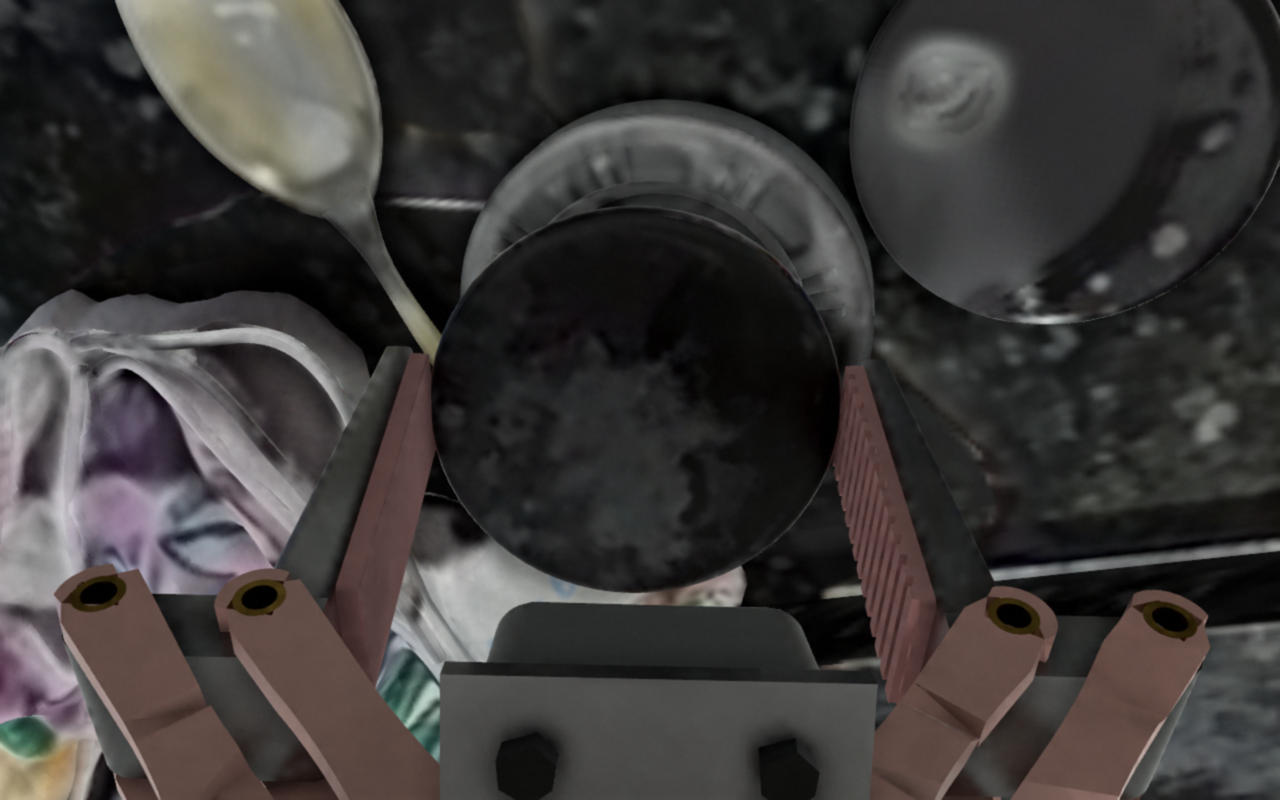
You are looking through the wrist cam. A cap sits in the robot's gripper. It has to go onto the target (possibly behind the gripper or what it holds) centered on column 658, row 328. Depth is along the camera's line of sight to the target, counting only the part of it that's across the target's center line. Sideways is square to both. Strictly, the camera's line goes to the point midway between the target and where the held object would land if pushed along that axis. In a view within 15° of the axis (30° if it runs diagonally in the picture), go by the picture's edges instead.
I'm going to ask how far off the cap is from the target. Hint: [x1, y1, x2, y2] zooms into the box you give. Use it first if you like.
[300, 10, 990, 700]
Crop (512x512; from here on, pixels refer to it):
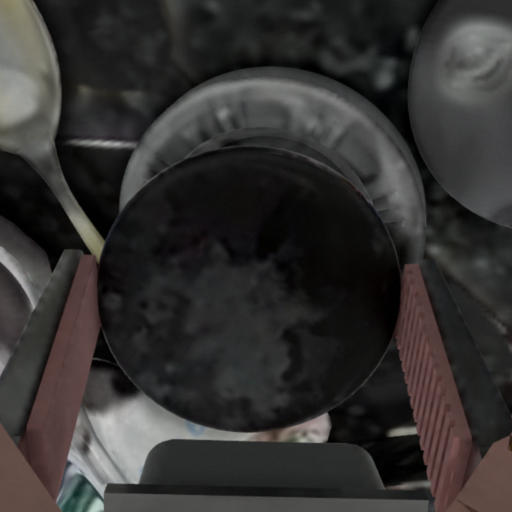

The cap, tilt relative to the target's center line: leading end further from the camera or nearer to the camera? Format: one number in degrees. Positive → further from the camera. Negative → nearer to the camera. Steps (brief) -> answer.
Leading end at (249, 294)
10 mm back along its center line: (249, 310)
If it were straight, that would be at (240, 314)
The difference has a component of 6.4 px nearer to the camera
At about 3.89 px/mm, that's 6.4 / 3.89 = 1.6 mm
Its rear end leans asin(1.6 / 10) = 9° that way, so its leading end points further from the camera
Answer: 9

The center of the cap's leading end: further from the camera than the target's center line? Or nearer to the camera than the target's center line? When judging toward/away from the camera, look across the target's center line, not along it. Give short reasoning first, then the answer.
Leading end at (249, 294), target at (266, 236)
Gap along the axis ≈ 18.1 mm
Pushed straight on, it lands at (262, 262)
Its miss has a component of 24.8 px further from the camera
Scale that way ≈ 3.61 px/mm
Offset = 24.8 / 3.61 = 6.9 mm
Answer: Further

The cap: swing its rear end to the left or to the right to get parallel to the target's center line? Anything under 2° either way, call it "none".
Left

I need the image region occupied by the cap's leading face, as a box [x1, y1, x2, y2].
[98, 144, 398, 426]

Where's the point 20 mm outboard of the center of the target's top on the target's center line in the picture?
(250, 270)

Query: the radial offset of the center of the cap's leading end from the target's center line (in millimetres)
7.1 mm
